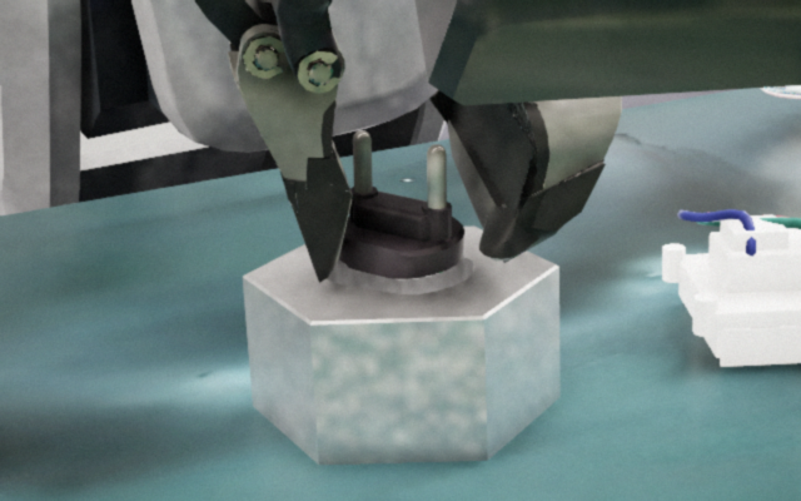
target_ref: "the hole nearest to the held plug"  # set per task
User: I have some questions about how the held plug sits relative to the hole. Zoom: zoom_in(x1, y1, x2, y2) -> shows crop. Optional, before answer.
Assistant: zoom_in(190, 60, 490, 360)
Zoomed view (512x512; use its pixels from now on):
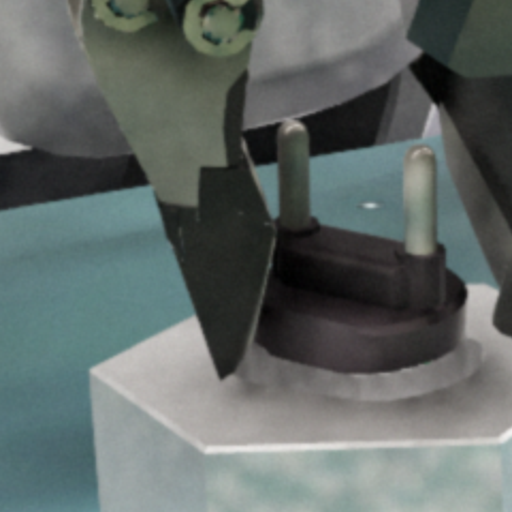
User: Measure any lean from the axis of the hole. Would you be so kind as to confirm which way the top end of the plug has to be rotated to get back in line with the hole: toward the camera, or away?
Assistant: Away
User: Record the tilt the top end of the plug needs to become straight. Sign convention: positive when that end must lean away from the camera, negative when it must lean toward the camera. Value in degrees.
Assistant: 5°
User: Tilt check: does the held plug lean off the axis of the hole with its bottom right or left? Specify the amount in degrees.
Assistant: Left, 1°
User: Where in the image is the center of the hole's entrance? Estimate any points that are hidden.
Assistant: [357, 358]
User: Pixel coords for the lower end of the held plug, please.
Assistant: [358, 334]
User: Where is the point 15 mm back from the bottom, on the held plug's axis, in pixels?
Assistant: [356, 228]
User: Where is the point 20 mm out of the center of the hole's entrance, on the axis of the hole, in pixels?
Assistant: [351, 212]
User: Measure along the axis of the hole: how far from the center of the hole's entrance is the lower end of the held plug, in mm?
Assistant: 3.3 mm
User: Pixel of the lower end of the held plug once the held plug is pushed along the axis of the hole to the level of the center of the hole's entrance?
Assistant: [359, 358]
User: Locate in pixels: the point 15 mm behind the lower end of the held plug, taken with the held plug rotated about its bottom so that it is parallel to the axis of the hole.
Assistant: [353, 225]
